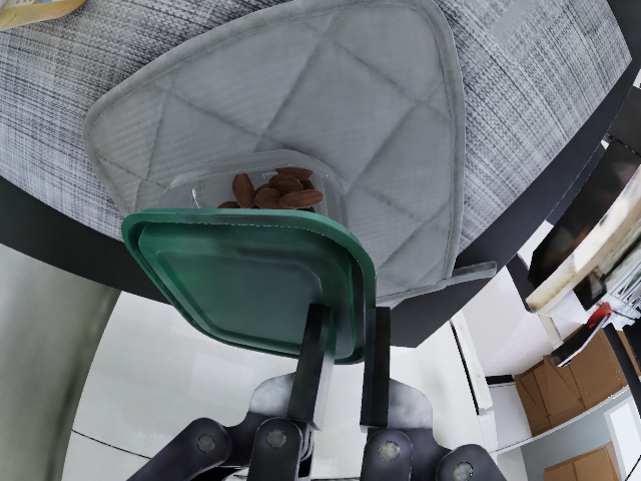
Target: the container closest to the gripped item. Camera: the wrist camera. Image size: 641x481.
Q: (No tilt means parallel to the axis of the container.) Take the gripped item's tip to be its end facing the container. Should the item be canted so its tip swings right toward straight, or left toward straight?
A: Left
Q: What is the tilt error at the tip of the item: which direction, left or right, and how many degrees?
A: Right, 12°
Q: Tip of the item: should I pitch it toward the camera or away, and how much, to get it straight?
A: Away, 8°
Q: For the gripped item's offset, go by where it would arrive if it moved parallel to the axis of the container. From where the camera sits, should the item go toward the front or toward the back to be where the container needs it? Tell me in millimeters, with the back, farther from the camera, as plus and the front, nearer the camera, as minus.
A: +8 mm
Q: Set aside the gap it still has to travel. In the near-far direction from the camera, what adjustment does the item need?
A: Move it farther from the camera.
